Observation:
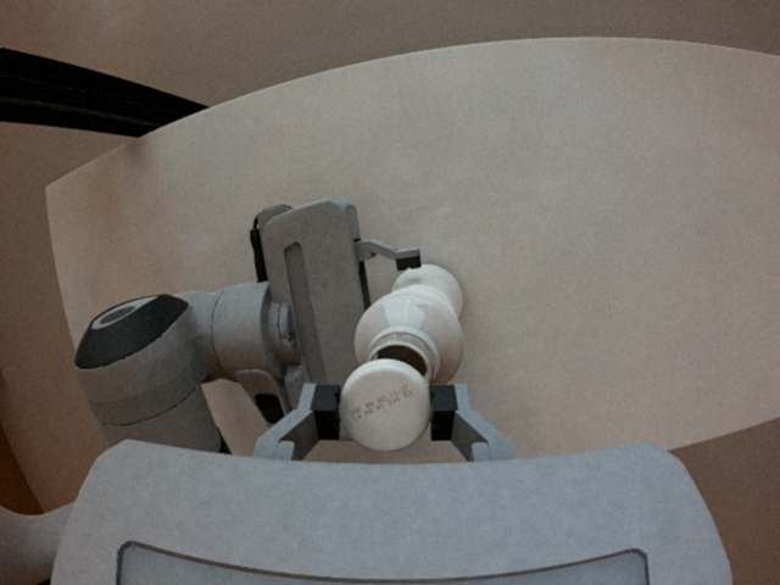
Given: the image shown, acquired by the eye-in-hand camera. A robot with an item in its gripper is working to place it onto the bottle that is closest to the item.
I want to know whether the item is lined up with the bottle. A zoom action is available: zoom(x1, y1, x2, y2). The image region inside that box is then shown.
zoom(310, 310, 460, 460)
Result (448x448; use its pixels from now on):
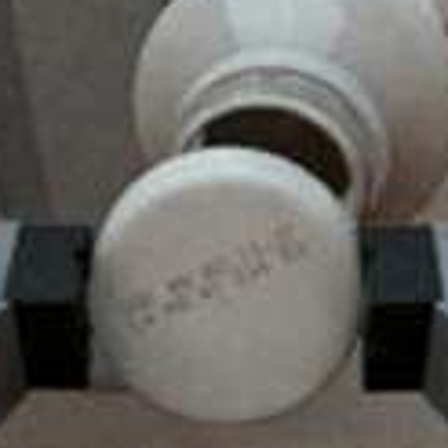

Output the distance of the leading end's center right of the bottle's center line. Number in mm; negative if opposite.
0

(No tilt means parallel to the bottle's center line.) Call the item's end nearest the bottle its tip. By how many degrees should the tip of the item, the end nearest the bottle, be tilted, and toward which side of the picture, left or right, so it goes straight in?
5° to the right

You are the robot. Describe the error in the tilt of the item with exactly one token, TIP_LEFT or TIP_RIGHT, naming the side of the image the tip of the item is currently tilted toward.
TIP_LEFT

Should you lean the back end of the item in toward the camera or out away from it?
away
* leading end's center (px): [228, 276]
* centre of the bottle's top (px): [264, 190]
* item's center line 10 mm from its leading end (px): [226, 298]
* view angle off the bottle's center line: 25°
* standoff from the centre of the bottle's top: 33 mm
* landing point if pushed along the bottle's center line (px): [263, 189]
